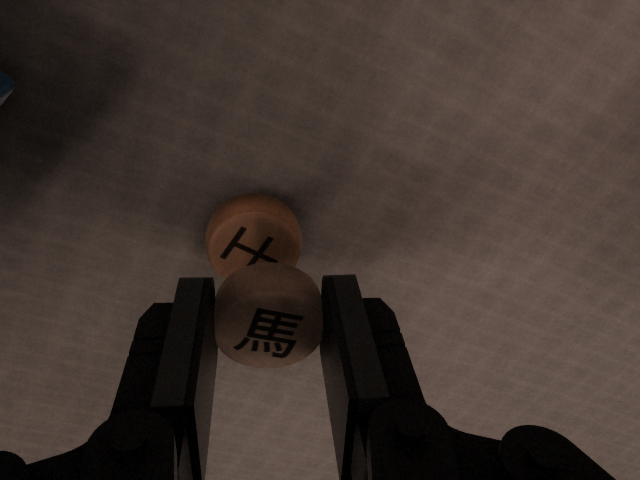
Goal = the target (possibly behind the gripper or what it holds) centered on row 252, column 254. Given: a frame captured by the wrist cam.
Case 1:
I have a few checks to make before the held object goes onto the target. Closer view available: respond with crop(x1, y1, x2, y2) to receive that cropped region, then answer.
crop(160, 170, 360, 370)
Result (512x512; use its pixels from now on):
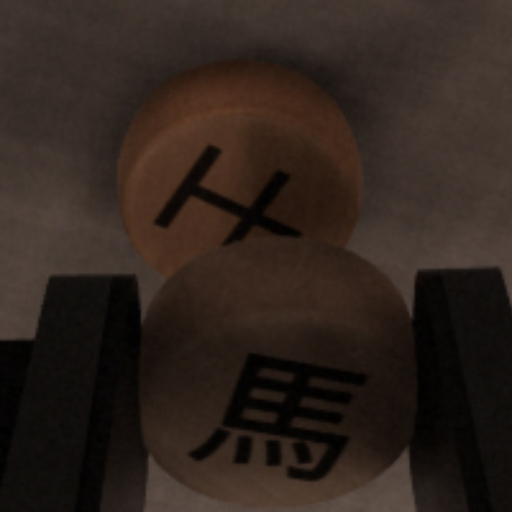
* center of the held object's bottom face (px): [277, 334]
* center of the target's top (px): [241, 211]
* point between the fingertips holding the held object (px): [280, 408]
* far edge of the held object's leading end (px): [280, 427]
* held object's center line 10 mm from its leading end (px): [279, 415]
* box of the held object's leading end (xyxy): [141, 230, 411, 427]
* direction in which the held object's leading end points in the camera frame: [-0.09, -0.61, 0.79]
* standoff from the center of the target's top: 19 mm
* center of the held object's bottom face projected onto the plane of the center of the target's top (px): [271, 206]
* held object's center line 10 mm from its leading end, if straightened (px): [281, 413]
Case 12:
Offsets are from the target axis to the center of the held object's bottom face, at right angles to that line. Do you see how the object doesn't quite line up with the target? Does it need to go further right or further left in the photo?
It needs to go further left.
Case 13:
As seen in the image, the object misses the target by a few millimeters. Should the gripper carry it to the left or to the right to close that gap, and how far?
To the left, 3 mm
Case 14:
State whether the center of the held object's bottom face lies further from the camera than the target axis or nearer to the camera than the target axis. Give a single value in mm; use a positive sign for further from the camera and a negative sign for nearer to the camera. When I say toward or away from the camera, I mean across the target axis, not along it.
-1
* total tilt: 2°
